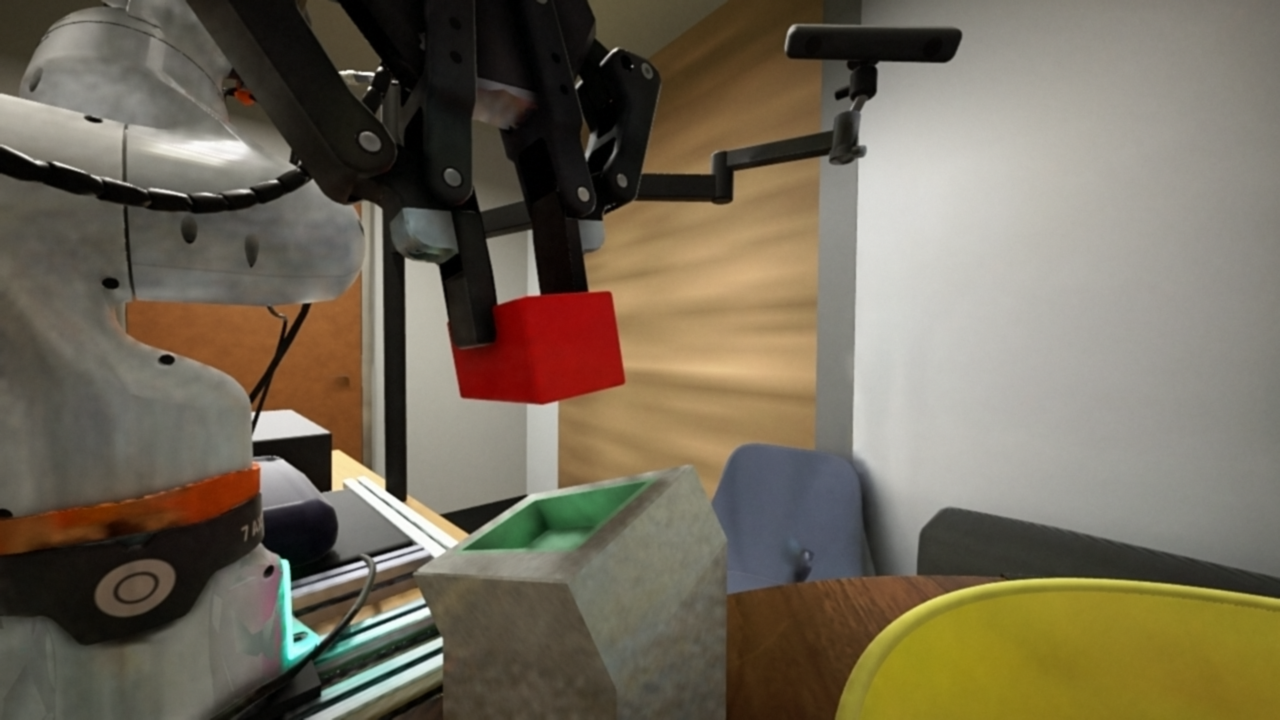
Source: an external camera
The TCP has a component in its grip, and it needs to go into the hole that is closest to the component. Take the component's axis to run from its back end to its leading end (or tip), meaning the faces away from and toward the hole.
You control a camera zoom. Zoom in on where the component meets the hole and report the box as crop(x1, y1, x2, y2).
crop(290, 190, 750, 650)
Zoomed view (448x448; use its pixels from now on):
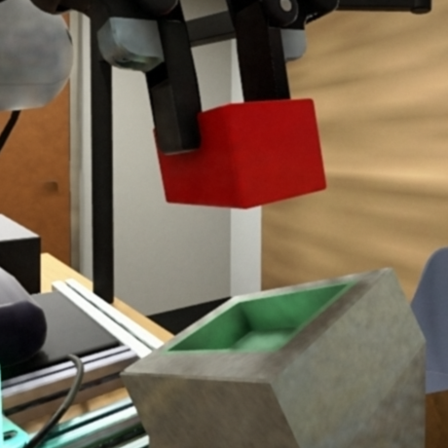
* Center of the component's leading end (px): (240,197)
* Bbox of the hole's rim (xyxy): [166, 283, 349, 351]
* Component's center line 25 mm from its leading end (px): (228,123)
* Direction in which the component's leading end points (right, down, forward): [0.14, 0.99, 0.07]
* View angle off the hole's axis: 76 degrees
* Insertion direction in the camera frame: [0.41, 0.91, 0.02]
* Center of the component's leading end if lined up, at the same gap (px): (203,213)
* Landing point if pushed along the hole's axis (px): (285,295)
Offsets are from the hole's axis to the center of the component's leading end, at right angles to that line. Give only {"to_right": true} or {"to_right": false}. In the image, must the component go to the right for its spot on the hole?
{"to_right": false}
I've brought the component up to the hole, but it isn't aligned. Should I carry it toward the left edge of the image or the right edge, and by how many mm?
The left edge, 12.6 mm
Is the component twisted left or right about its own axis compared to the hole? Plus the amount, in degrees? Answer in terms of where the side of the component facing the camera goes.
Left, 9 degrees
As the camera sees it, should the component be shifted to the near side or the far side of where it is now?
the near side
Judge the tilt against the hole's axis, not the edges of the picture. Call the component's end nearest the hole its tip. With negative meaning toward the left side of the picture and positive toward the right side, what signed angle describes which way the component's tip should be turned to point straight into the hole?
+15°
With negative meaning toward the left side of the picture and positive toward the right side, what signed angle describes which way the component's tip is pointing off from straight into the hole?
-15°
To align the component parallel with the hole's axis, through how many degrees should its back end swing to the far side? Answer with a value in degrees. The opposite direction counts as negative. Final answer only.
8
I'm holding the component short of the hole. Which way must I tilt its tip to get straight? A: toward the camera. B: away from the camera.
A
